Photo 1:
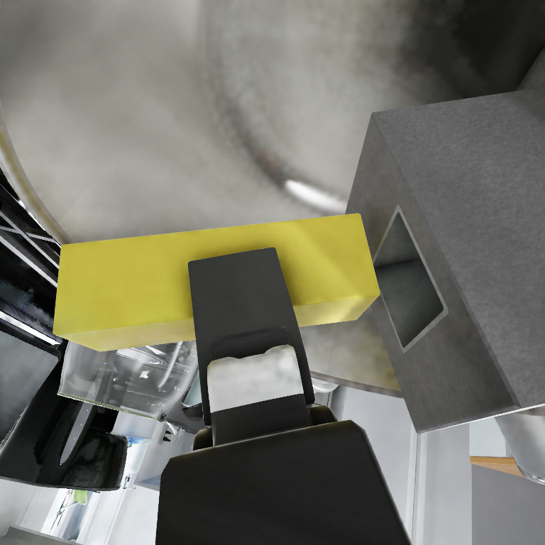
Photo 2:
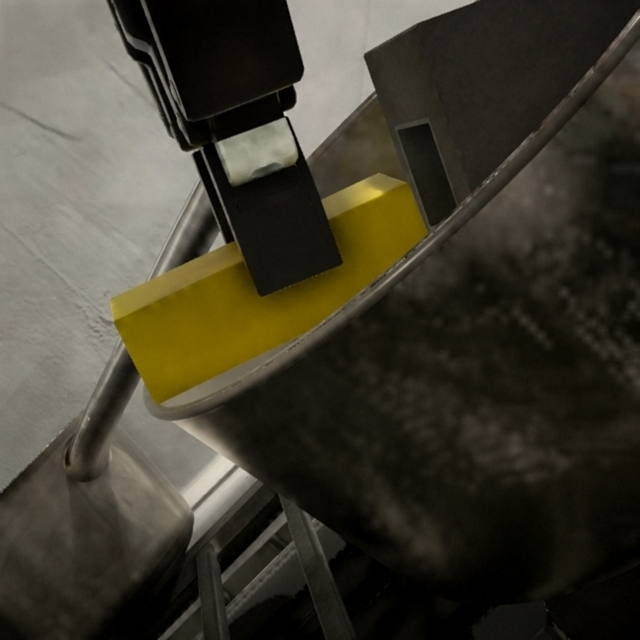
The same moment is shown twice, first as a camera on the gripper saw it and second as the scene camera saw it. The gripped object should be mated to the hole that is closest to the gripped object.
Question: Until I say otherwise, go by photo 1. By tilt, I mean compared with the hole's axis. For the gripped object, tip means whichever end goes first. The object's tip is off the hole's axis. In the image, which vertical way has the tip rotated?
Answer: Down

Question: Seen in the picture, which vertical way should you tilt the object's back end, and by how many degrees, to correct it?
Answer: Down, 4°

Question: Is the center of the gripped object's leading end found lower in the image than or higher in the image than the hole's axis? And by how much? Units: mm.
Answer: 6 mm higher

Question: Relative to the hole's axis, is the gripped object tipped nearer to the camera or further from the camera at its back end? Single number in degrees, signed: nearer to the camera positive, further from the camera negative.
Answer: -1

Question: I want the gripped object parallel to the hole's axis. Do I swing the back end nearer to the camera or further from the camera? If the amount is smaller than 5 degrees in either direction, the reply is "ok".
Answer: ok

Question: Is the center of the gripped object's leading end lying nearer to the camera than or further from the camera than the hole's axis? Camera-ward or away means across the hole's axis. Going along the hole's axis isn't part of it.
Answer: further

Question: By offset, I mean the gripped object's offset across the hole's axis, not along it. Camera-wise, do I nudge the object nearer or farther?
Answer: nearer

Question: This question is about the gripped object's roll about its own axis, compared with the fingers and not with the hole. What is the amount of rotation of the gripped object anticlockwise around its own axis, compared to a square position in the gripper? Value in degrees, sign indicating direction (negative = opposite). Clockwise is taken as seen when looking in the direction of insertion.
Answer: -7

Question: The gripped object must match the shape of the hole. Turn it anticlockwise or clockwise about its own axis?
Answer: anticlockwise

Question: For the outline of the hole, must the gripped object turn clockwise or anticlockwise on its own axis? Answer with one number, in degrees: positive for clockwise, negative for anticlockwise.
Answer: -7
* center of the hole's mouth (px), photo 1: (400,284)
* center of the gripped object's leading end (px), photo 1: (359,269)
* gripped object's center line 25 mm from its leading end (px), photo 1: (275,279)
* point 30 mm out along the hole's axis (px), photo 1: (297,304)
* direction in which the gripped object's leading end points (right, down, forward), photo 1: [0.99, -0.11, 0.06]
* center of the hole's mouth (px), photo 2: (429,178)
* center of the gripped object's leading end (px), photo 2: (409,218)
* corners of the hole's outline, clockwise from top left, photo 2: (396,130), (428,122), (465,230), (430,226)
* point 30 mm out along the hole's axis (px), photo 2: (325,218)
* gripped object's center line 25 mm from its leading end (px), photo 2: (325,258)
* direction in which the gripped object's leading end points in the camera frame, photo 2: [0.89, -0.43, 0.11]
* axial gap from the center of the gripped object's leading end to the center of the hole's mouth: 9 mm
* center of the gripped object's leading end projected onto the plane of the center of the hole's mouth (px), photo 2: (441,206)
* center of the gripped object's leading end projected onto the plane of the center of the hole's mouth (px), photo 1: (389,264)

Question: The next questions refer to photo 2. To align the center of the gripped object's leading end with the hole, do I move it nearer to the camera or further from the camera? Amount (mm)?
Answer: 1 mm further

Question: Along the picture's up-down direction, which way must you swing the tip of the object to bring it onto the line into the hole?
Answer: Downward

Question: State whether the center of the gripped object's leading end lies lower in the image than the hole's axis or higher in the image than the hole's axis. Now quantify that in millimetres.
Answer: 8 mm lower

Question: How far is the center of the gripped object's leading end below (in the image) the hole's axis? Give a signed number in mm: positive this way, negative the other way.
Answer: 8
